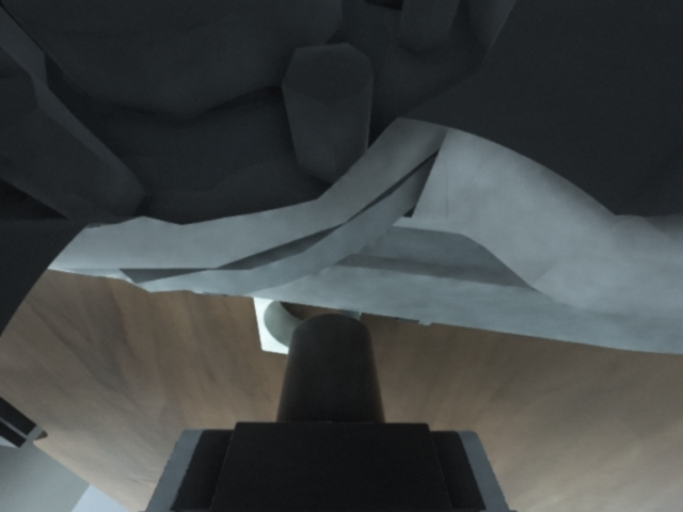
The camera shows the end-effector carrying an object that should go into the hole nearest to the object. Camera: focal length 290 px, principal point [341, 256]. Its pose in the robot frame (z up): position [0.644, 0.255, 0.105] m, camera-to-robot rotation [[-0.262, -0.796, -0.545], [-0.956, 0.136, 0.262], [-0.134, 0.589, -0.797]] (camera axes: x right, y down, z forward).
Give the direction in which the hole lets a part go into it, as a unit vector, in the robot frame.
[0.00, 0.00, -1.00]
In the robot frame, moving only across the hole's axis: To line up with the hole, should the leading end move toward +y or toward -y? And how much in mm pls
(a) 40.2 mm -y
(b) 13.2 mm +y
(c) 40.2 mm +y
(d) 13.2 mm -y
b
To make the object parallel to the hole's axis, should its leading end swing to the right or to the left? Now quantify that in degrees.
Right, 7°
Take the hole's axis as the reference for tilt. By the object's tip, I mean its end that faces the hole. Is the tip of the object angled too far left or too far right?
Too far left
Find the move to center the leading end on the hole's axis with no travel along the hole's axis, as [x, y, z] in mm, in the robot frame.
[2.2, 13.2, 0.0]
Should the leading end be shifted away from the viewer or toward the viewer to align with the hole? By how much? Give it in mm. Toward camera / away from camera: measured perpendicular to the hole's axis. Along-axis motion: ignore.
Away, 4.0 mm
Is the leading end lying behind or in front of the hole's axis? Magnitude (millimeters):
In front, 4.0 mm
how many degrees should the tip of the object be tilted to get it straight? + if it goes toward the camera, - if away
+9°
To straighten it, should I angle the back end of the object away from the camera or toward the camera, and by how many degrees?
Away from the camera, 9 degrees
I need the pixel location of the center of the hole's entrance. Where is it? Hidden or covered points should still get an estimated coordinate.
[306, 327]
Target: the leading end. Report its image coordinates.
[331, 344]
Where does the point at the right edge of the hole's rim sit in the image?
[349, 337]
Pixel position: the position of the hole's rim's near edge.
[312, 296]
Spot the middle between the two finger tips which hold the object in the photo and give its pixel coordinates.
[331, 436]
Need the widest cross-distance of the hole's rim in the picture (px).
88 px
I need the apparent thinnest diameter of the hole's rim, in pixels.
56 px
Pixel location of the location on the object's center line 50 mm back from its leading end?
[330, 478]
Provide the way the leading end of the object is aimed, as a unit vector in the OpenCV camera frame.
[-0.02, -0.49, 0.87]
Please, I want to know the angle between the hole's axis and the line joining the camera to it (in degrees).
52°
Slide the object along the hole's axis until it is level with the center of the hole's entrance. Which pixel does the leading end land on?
[334, 328]
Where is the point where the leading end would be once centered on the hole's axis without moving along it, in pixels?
[301, 343]
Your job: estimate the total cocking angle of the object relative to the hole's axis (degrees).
11°
